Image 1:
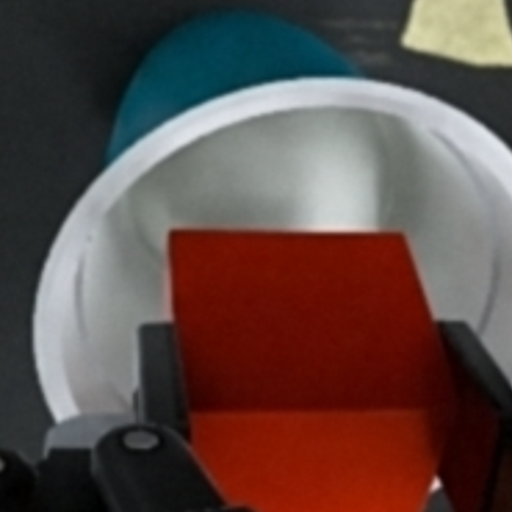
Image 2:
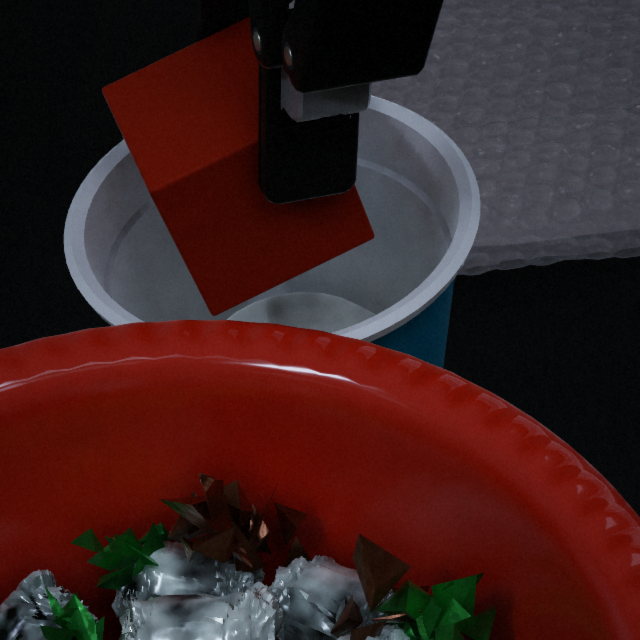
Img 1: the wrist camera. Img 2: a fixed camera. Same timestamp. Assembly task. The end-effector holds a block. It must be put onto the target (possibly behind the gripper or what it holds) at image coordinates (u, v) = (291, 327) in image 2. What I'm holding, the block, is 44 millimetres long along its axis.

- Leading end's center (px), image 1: [274, 317]
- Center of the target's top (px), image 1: [278, 237]
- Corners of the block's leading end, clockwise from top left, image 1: [167, 226], [405, 230], [363, 392], [155, 392]
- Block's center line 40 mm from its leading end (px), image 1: [300, 481]
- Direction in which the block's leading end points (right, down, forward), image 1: [-0.03, -0.55, 0.84]
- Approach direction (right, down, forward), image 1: [-0.05, -0.36, 0.93]
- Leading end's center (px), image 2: [266, 225]
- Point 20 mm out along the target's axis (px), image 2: [283, 271]
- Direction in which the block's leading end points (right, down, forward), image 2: [0.29, 0.65, 0.71]
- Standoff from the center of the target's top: 31.4 mm
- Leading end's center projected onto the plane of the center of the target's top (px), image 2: [279, 316]
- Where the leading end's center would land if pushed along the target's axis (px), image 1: [253, 243]

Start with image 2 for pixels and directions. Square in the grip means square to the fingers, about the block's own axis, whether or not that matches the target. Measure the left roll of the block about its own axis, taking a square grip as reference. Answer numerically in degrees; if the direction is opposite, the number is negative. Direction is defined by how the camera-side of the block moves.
1

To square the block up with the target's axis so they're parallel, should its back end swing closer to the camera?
No

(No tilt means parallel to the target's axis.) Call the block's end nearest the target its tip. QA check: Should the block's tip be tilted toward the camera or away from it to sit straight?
The tip should be tilted 2° toward the camera.

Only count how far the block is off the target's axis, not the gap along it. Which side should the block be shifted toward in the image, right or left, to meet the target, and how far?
Right, 2.6 mm

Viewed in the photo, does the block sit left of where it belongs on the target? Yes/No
Yes

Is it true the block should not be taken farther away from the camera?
Yes

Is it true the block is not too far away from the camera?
No

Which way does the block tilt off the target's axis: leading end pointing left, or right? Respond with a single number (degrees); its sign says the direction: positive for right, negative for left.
12
